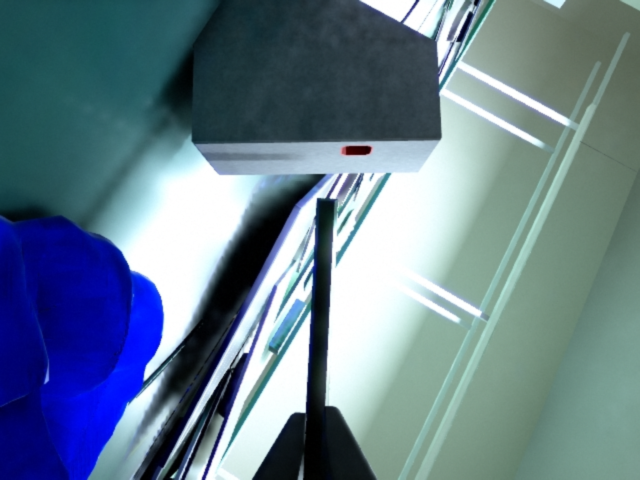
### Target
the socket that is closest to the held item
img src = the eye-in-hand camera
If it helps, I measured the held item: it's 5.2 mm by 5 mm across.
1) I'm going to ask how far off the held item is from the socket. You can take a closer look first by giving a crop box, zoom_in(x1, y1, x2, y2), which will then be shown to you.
zoom_in(180, 140, 390, 350)
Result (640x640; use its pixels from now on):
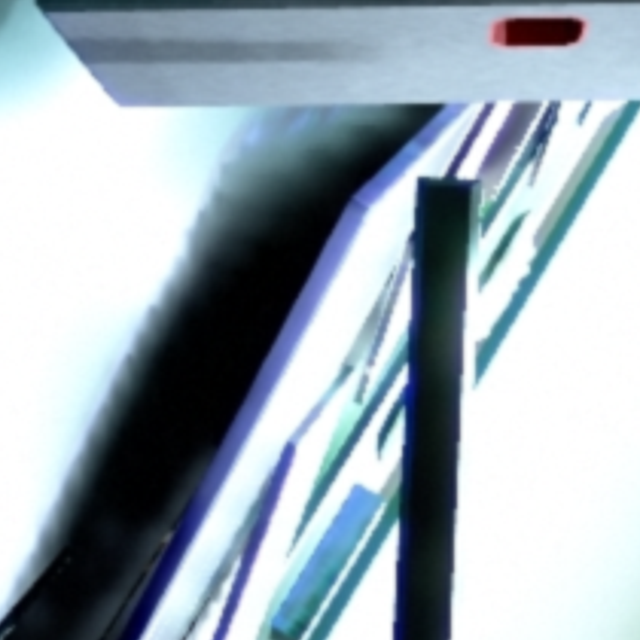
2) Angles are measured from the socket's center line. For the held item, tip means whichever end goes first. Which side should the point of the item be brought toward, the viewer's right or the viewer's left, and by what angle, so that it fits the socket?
The viewer's left, 4°
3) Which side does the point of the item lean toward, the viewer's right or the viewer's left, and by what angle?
The viewer's right, 4°
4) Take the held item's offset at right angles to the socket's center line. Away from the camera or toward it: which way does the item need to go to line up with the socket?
toward
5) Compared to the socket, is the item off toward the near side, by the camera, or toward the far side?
Toward the far side, 4 mm.
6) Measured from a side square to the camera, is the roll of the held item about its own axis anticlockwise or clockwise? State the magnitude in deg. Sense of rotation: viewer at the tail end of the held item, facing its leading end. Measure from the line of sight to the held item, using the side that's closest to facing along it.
2° anticlockwise
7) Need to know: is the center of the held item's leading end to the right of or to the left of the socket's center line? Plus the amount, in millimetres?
7 mm left
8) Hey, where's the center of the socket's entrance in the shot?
(538, 32)
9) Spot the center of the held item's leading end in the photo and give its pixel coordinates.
(449, 182)
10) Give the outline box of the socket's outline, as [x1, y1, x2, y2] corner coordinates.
[493, 17, 584, 46]
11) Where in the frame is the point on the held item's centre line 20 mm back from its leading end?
(437, 431)
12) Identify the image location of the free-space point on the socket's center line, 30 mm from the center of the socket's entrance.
(547, 414)
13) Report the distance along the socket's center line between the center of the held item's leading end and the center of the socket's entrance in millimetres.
11 mm
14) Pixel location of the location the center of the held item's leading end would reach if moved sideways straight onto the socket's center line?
(541, 170)
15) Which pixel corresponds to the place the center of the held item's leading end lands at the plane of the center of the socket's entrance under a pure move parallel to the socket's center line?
(447, 49)
